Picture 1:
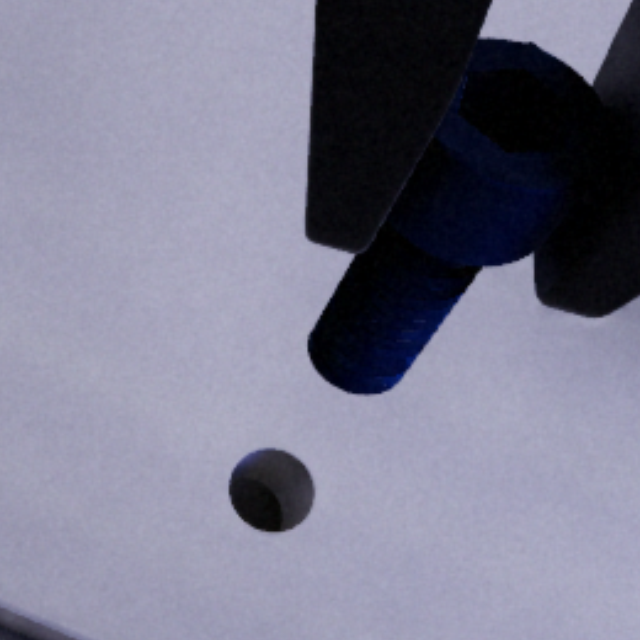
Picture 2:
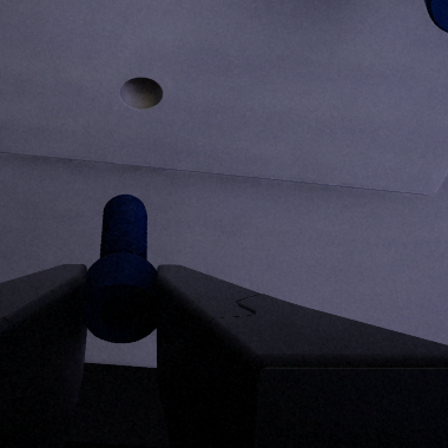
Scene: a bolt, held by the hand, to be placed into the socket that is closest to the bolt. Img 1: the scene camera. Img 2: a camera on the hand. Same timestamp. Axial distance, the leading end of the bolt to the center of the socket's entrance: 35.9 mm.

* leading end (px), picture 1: (355, 356)
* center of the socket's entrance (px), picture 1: (271, 490)
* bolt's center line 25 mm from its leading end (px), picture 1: (490, 147)
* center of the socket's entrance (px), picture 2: (141, 93)
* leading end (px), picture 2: (125, 212)
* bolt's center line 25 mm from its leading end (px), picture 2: (121, 300)
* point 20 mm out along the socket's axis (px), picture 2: (139, 161)
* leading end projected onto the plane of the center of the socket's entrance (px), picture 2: (130, 83)
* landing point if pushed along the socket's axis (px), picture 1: (257, 459)
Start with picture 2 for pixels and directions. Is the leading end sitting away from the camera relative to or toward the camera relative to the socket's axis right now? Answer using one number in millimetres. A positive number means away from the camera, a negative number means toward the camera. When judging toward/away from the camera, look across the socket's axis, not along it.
-3
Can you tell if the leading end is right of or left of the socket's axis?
left
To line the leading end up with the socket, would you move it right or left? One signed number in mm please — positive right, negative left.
2
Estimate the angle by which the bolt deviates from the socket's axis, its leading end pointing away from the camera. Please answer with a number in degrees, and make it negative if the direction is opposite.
15
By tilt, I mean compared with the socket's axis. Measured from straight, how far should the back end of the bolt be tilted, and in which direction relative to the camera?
15°, away from the camera
